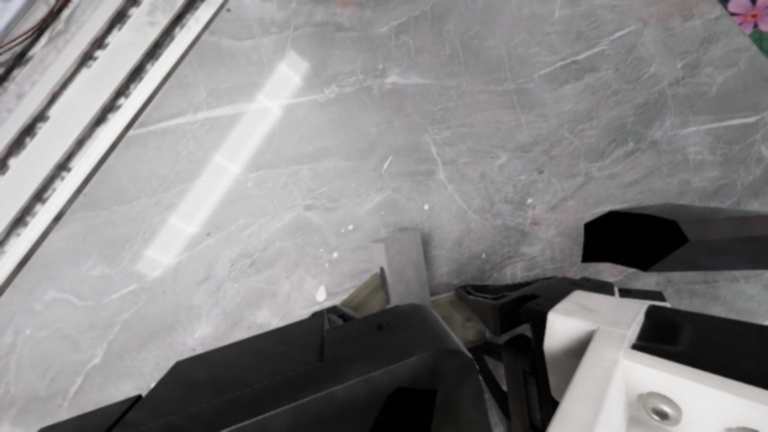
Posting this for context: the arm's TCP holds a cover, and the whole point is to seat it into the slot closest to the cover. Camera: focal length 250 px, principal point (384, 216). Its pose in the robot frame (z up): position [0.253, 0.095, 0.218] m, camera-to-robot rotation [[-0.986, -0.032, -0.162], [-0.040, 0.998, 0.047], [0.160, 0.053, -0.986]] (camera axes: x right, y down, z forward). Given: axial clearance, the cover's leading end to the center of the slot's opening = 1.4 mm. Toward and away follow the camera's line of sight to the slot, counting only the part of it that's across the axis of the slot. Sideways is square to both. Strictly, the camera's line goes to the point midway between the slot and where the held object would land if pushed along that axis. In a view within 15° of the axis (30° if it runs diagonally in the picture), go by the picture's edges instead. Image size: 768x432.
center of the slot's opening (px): (384, 286)
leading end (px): (383, 287)
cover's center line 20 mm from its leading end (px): (366, 303)
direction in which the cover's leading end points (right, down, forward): [0.50, -0.27, 0.82]
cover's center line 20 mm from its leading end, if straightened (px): (359, 298)
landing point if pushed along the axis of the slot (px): (384, 286)

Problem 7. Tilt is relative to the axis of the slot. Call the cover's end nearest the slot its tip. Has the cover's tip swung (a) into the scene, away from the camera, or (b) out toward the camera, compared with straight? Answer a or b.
a

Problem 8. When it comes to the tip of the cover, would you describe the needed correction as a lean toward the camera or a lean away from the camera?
Toward

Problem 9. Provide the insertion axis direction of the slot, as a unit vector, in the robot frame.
[-0.84, -0.17, -0.51]

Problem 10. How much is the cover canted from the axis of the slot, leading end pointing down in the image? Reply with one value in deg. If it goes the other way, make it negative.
-14

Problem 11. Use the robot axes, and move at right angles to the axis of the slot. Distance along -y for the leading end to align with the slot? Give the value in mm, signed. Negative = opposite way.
0.1

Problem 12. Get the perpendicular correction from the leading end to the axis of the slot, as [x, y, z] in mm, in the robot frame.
[-0.1, -0.1, 0.3]
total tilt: 19°
